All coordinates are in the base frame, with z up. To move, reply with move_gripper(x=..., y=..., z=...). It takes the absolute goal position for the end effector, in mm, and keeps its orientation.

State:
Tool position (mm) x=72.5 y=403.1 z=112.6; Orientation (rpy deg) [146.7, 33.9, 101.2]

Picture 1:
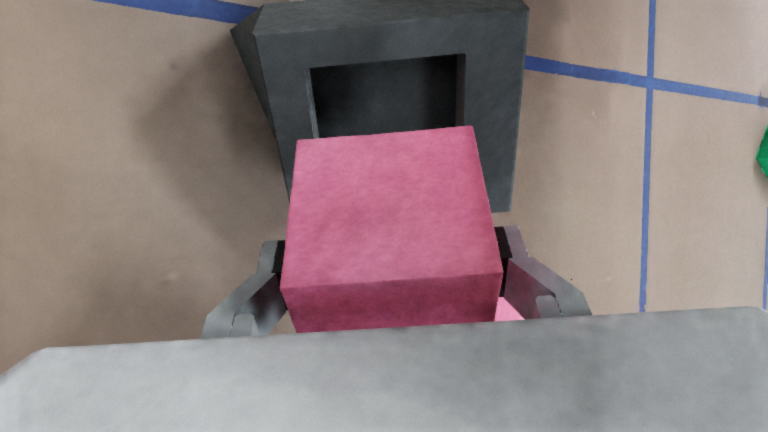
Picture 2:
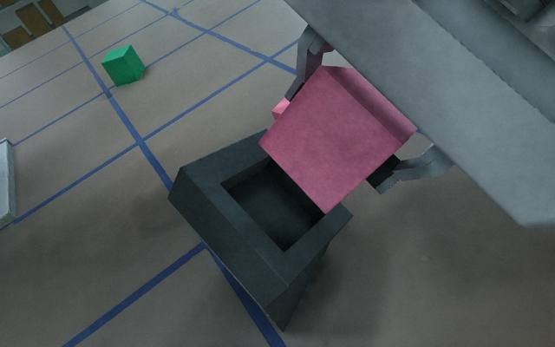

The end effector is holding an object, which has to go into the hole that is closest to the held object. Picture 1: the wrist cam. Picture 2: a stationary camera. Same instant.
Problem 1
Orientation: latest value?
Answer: [146.7, 33.9, 101.2]
